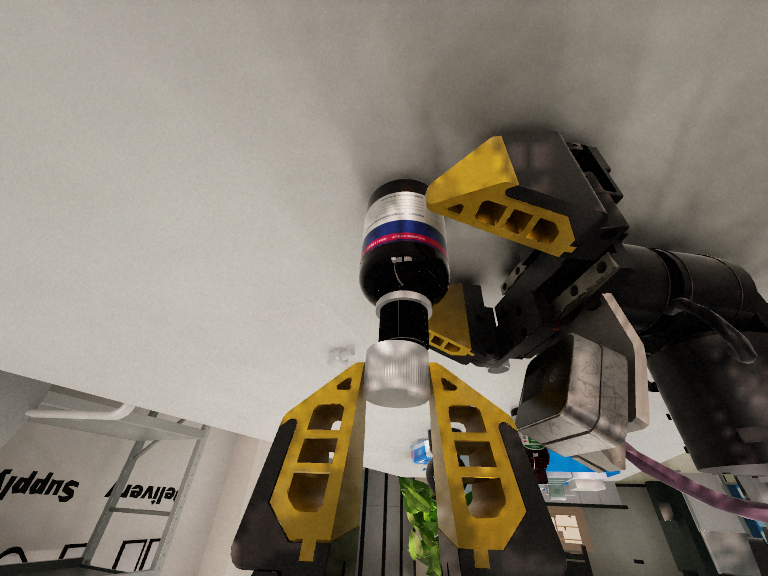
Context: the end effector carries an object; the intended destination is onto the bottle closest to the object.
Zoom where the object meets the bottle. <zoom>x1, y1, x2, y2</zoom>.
<zoom>340, 300, 480, 440</zoom>
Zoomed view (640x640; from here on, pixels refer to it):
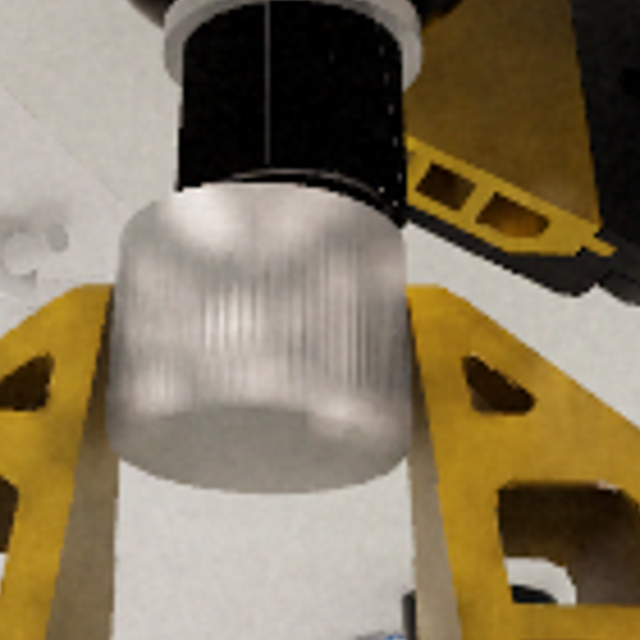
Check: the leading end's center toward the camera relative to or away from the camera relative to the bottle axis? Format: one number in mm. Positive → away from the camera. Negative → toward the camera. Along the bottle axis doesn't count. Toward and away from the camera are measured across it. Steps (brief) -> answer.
Leading end at (261, 247), bottle at (290, 215)
Gap along the axis ≈ 4.5 mm
Pushed straight on, it lands at (262, 204)
Its miss has a component of 10.3 px toward the camera
Scale that way ≈ 4.36 px/mm
Offset = 10.3 / 4.36 = 2.4 mm
Answer: -2.4
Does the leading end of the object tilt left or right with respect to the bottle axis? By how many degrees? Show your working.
Leading end at (261, 247)
10 mm back along its center line: (259, 348)
If it were straight, that would be at (260, 349)
The difference has a component of 0.1 px left
At about 10.91 px/mm, that's 0.1 / 10.91 = 0.0 mm
Its rear end leans asin(0.0 / 10) = 0° that way
Answer: 0 deg
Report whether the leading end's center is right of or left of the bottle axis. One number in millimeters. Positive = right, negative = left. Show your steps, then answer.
Leading end at (261, 247), bottle at (290, 215)
Gap along the axis ≈ 4.5 mm
Pushed straight on, it lands at (262, 204)
Its miss has a component of 28.3 px left
Scale that way ≈ 10.16 px/mm
Offset = 28.3 / 10.16 = 2.8 mm
Answer: -2.8
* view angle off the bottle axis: 65 deg
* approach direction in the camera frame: [0.04, -0.81, 0.58]
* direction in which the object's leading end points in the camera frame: [0.04, -0.80, 0.60]
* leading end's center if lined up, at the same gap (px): (290, 258)
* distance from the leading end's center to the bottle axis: 3.6 mm
